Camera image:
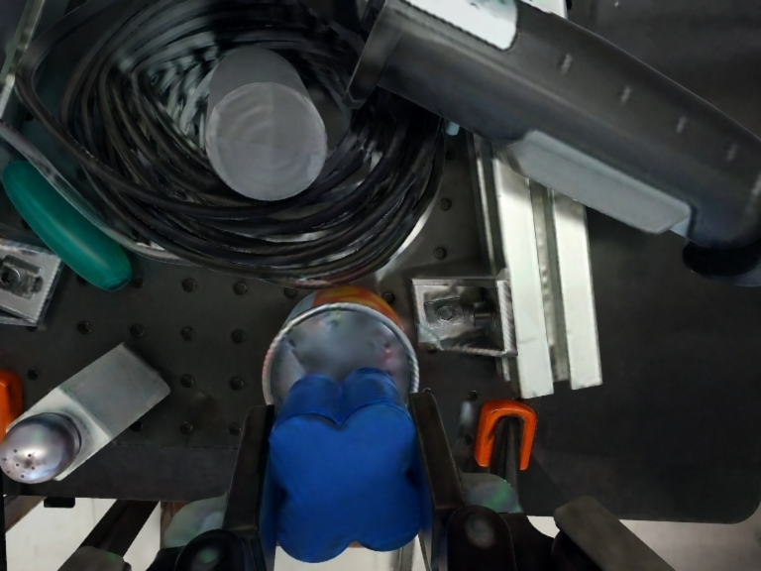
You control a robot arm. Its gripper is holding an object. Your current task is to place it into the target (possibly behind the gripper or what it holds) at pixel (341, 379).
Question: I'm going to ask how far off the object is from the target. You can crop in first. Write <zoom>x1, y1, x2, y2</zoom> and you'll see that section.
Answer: <zoom>180, 221, 530, 571</zoom>
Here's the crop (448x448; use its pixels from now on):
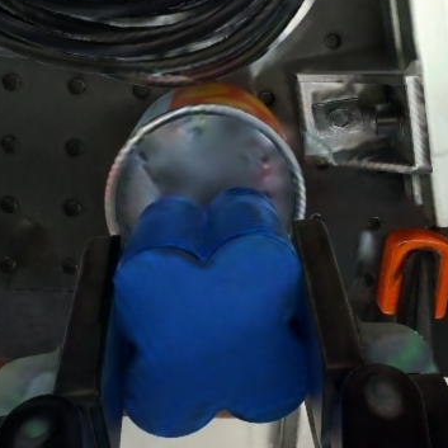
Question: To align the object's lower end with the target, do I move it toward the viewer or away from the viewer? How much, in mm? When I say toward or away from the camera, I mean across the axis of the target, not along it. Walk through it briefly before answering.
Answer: Leading end at (211, 262), target at (206, 203)
Gap along the axis ≈ 41.3 mm
Pushed straight in, it lands at (210, 205)
Its miss has a component of 2.1 px away from the viewer
Scale that way ≈ 2.98 px/mm
Offset = 2.1 / 2.98 = 0.7 mm
So: 0.7 mm toward
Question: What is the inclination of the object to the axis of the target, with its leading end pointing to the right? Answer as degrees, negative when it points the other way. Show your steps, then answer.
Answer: Leading end at (211, 262)
30 mm back along its center line: (212, 313)
If it were straight, that would be at (211, 328)
The difference has a component of 0.7 px to the right
At about 4.93 px/mm, that's 0.7 / 4.93 = 0.1 mm
Its back end leans asin(0.1 / 30) = 0° that way
So: 0
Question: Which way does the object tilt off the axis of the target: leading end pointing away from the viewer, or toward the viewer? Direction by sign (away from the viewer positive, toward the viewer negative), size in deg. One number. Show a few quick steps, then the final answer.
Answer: Leading end at (211, 262)
30 mm back along its center line: (212, 313)
If it were straight, that would be at (211, 328)
The difference has a component of 14.3 px toward the viewer
At about 4.57 px/mm, that's 14.3 / 4.57 = 3.1 mm
Its back end leans asin(3.1 / 30) = 6° that way, so its leading end points away from the viewer
So: 6
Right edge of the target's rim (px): (295, 202)
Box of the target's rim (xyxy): [115, 115, 294, 287]
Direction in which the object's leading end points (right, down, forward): [-0.08, -0.05, 1.00]
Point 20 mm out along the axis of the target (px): (206, 227)
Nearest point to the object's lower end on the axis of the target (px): (205, 260)
